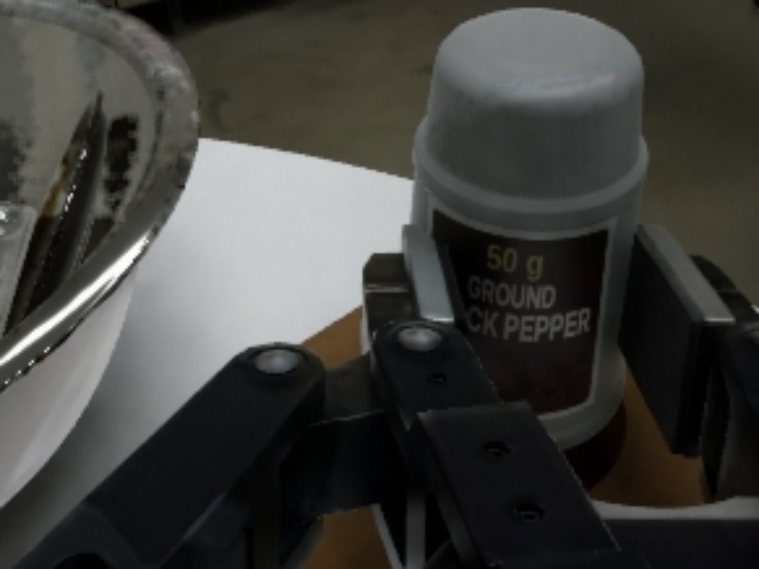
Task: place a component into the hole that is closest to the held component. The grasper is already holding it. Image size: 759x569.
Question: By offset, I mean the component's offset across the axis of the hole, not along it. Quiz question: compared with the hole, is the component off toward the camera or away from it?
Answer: Away from it
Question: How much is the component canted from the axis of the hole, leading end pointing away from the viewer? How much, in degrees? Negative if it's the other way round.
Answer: -1
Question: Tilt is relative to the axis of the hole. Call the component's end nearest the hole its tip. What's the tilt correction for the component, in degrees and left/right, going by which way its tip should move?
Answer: 6° right
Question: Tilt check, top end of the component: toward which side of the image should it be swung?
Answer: Left
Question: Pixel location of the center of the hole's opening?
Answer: [503, 412]
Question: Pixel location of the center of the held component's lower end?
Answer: [506, 368]
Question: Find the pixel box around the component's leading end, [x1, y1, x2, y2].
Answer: [392, 292, 622, 459]
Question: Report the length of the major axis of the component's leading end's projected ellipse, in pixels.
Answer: 233 px
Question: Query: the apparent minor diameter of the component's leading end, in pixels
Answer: 164 px
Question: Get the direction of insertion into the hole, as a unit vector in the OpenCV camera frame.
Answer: [0.13, 0.79, 0.60]
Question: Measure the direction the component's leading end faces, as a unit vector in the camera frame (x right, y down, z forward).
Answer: [0.03, 0.81, 0.59]
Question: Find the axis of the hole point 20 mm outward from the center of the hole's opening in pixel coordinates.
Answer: [500, 338]
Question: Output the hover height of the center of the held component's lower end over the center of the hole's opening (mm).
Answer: 5 mm
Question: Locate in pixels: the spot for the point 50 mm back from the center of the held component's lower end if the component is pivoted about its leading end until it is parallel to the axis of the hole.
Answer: [498, 156]
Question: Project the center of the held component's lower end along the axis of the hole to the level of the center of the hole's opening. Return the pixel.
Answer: [506, 385]
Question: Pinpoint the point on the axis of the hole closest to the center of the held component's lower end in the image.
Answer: [502, 395]
